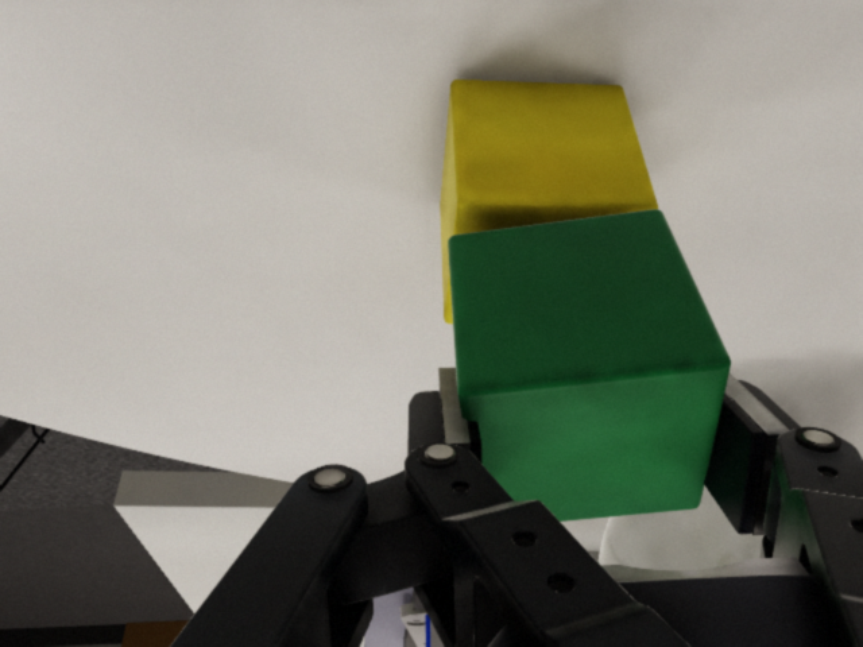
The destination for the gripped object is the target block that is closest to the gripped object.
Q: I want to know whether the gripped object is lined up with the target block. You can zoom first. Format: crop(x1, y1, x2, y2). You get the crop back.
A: crop(360, 80, 830, 550)
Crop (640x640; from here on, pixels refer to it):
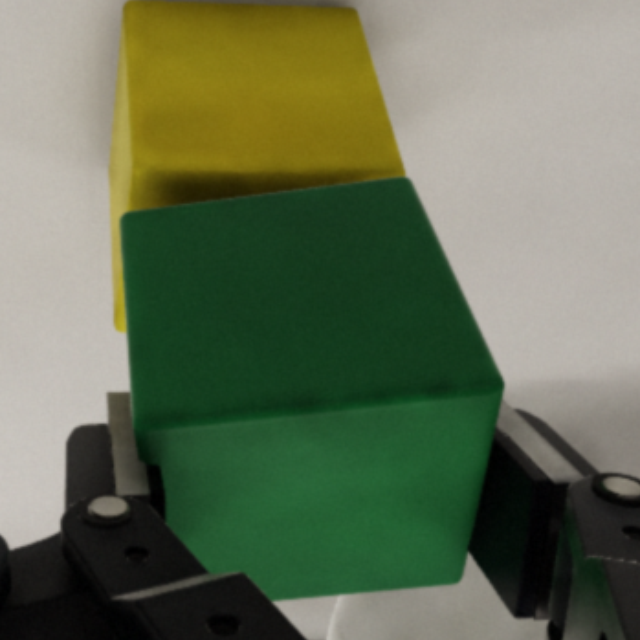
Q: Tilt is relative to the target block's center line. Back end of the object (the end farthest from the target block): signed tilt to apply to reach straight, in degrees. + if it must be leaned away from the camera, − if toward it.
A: 10°
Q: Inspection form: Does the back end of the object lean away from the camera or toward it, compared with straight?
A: The back end leans 10° toward the camera.
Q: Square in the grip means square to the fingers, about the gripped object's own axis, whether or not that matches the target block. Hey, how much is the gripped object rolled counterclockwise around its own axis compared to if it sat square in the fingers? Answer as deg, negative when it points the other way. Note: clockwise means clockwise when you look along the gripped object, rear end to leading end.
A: +7
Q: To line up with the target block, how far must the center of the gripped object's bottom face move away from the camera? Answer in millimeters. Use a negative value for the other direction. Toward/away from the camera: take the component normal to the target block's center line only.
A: +1
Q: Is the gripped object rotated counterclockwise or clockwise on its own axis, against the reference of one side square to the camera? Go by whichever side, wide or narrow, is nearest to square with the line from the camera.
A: Clockwise
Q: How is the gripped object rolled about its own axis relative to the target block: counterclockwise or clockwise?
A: Counterclockwise
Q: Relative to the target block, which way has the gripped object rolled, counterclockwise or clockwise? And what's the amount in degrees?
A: Counterclockwise, 11 degrees
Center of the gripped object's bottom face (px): (265, 297)
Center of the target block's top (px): (247, 263)
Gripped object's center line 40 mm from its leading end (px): (303, 464)
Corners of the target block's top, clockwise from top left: (132, 168), (411, 175), (339, 340), (113, 336)
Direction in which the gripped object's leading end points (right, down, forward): [-0.02, -0.68, 0.73]
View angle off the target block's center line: 50 degrees
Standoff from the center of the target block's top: 9 mm
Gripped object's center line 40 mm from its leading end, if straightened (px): (295, 489)
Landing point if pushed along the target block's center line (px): (259, 259)
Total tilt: 10 degrees
